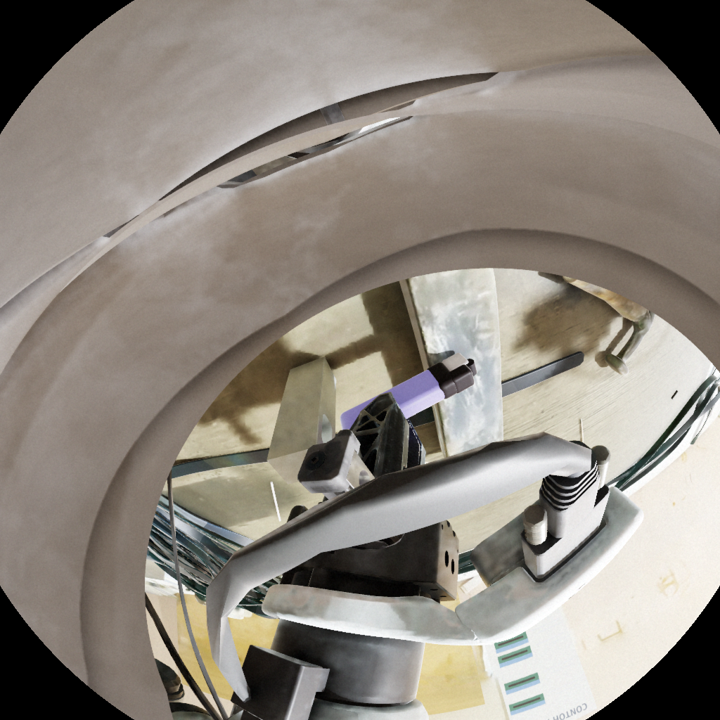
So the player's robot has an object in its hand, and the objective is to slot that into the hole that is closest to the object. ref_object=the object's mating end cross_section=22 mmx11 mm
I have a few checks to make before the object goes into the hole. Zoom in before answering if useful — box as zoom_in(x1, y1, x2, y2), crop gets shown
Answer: zoom_in(280, 300, 480, 500)
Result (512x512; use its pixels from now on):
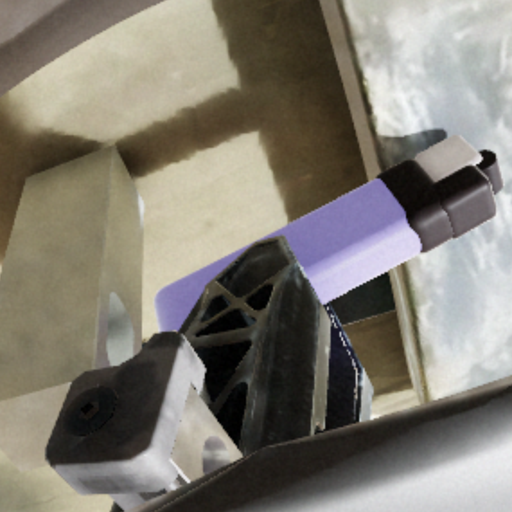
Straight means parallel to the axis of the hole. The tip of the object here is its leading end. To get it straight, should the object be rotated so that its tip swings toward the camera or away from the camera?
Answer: Away from the camera
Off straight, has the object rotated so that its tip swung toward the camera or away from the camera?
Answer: Toward the camera
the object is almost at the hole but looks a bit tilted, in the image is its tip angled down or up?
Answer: its tip is angled down.
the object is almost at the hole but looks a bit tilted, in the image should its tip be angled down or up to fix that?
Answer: its tip should be angled up.
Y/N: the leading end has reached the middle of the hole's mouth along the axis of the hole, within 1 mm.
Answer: no
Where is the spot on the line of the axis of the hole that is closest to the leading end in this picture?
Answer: (149, 331)
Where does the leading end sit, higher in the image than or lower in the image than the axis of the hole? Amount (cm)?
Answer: 0.14 cm lower
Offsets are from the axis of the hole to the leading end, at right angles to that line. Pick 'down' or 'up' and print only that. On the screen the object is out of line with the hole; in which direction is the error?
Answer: down
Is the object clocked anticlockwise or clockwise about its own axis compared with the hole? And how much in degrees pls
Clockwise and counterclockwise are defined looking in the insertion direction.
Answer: 0°
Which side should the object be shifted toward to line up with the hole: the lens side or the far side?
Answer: the lens side
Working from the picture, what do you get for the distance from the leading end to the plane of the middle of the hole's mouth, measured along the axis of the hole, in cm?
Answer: 0.66
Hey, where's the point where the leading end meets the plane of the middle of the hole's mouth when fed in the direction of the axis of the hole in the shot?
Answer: (135, 341)
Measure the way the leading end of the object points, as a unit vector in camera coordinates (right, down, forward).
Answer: [-0.89, 0.46, 0.07]
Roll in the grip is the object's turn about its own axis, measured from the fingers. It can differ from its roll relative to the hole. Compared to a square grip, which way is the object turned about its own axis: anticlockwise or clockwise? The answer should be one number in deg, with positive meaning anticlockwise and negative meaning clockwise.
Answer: 2
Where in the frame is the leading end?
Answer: (162, 333)
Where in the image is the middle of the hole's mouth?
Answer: (121, 339)
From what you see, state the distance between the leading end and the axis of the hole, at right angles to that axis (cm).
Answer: 0.99
